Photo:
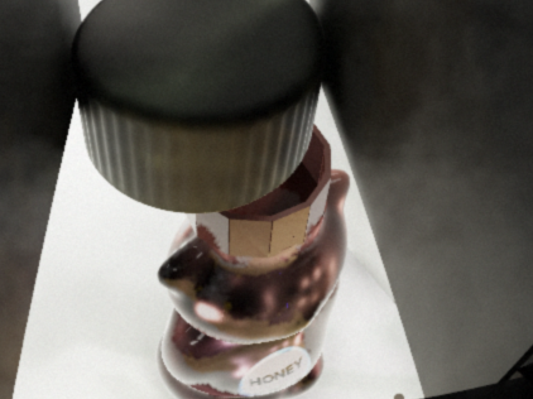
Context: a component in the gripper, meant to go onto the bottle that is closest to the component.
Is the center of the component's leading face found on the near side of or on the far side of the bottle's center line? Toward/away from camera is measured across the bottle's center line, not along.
near side

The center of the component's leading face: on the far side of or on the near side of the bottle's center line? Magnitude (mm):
near side, 15.7 mm
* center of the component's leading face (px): (198, 118)
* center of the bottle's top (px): (255, 157)
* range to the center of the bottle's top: 13.9 cm
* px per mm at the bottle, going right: 4.6
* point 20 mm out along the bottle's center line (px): (258, 94)
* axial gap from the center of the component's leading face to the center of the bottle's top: 30.8 mm
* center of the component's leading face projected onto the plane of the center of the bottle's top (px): (203, 217)
